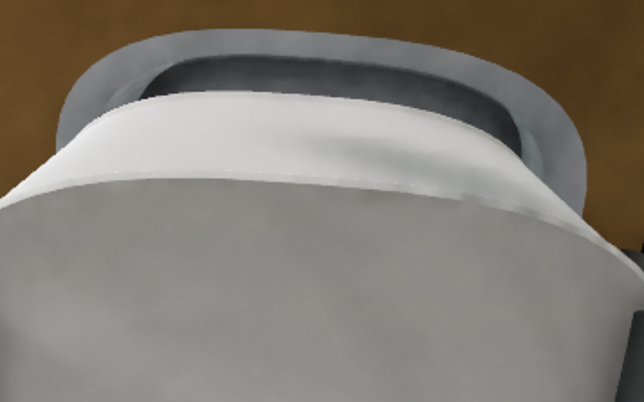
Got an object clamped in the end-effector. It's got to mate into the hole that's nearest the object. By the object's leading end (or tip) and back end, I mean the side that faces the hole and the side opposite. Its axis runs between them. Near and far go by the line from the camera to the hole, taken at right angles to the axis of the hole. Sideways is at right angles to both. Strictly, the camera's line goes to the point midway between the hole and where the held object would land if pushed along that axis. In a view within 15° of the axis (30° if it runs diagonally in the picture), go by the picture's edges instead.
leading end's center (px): (295, 228)
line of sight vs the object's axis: 19.3°
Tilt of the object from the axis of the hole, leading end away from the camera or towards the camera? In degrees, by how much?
0.6° towards
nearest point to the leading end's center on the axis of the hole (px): (297, 225)
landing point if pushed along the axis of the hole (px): (306, 200)
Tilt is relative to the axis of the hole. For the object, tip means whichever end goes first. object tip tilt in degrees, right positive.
-6.9
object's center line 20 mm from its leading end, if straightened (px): (277, 274)
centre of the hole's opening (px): (308, 197)
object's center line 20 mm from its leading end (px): (294, 282)
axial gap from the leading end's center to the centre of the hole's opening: 17.0 mm
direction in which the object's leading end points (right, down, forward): [0.03, -0.39, 0.92]
